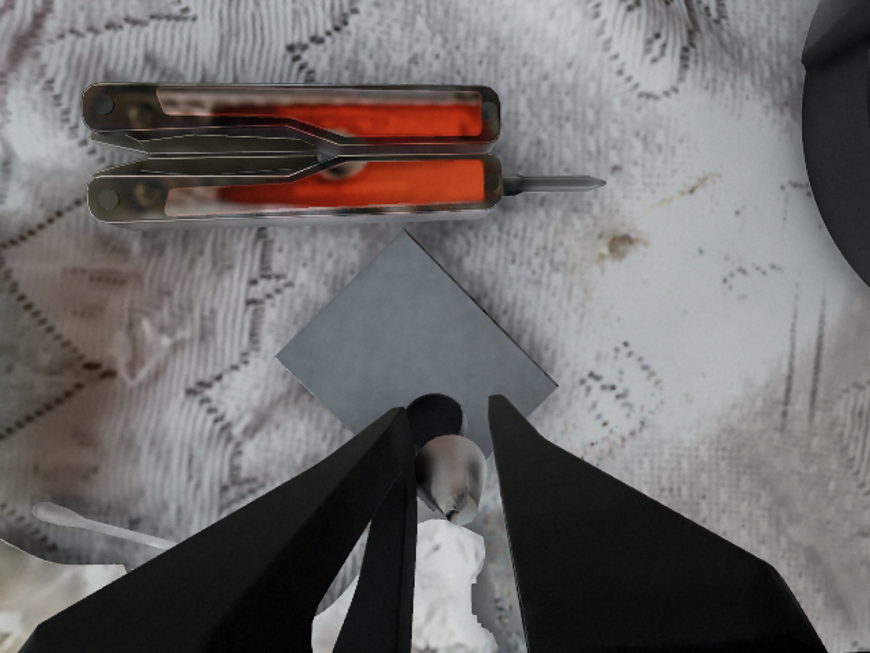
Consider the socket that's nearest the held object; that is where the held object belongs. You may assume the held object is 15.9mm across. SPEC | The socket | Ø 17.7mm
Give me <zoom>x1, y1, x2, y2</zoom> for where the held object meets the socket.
<zoom>370, 370, 560, 560</zoom>
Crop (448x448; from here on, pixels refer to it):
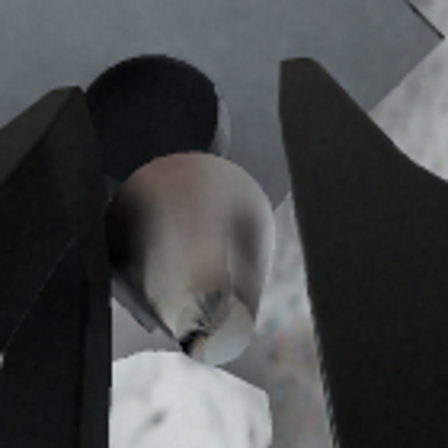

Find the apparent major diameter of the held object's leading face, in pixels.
176 px

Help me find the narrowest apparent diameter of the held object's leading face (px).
164 px

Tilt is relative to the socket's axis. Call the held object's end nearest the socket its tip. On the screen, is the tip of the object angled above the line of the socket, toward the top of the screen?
Yes

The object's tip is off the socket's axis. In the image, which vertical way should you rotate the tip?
Down

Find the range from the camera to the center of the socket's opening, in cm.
15.0 cm

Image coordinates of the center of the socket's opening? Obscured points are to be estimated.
(151, 133)

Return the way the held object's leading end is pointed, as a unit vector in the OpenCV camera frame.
[-0.10, -0.15, 0.98]

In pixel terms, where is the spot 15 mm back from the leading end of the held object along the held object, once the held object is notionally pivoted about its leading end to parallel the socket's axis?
(205, 291)

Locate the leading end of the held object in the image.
(188, 235)

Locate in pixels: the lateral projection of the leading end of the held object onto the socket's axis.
(170, 201)

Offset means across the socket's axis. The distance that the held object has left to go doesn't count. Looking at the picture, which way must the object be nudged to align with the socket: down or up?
Up

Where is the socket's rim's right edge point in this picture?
(230, 132)

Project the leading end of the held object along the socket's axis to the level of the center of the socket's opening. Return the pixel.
(165, 160)

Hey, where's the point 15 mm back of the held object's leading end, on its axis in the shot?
(211, 311)

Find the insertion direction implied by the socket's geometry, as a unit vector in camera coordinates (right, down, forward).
[-0.06, -0.04, 1.00]
